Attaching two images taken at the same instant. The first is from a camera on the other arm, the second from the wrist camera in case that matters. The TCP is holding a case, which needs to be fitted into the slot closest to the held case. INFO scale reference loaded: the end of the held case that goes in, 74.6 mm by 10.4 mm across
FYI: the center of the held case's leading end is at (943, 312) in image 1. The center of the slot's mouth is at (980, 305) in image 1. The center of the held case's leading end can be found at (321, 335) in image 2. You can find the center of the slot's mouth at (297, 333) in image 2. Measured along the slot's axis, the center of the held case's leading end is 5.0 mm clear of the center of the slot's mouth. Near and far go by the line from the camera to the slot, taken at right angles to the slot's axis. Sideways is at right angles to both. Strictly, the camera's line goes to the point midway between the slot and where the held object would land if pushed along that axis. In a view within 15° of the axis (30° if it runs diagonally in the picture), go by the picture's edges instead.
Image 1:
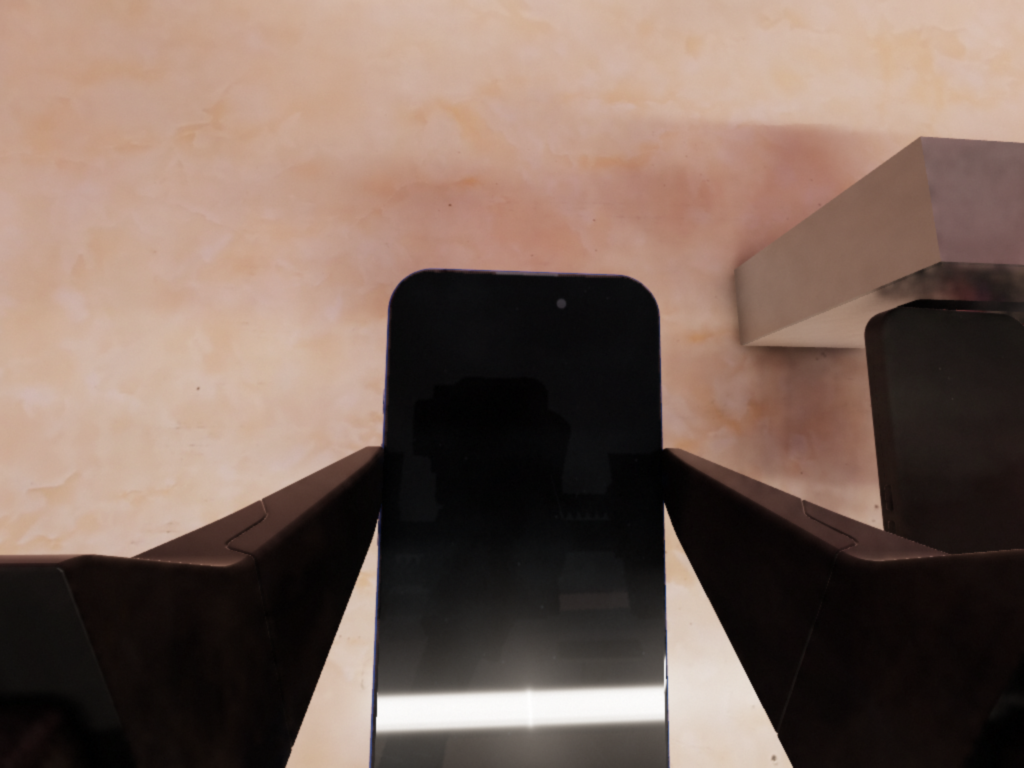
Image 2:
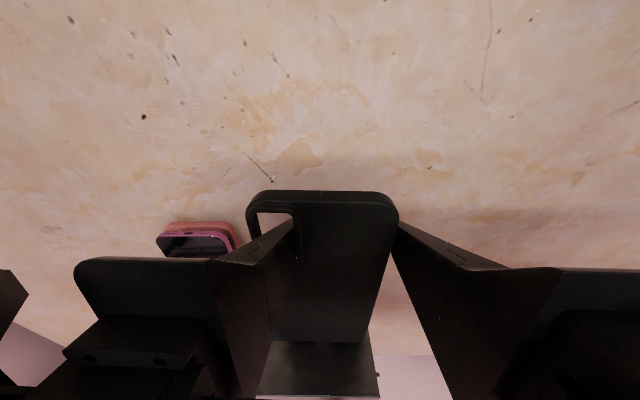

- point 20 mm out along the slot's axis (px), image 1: (988, 347)
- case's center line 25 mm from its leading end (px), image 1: (950, 366)
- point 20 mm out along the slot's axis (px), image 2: (294, 323)
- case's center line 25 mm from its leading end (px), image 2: (321, 322)
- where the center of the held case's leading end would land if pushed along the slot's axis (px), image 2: (321, 337)
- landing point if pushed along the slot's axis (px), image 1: (942, 302)
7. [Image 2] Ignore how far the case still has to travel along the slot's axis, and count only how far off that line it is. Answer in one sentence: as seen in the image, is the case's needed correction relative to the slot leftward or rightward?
Its needed correction is leftward.
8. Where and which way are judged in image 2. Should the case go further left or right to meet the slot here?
left
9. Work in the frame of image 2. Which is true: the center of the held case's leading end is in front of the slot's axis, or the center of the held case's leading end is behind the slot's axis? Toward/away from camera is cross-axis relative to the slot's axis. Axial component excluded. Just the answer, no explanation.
in front
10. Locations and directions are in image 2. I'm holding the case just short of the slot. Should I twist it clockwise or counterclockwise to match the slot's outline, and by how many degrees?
Counterclockwise, 2 degrees.
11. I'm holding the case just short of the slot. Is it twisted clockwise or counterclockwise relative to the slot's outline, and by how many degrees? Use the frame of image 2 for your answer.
Clockwise, 2 degrees.
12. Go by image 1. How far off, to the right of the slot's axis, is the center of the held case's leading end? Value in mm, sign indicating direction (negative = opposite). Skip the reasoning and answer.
-12.1
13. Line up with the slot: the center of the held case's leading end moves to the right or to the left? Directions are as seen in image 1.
right
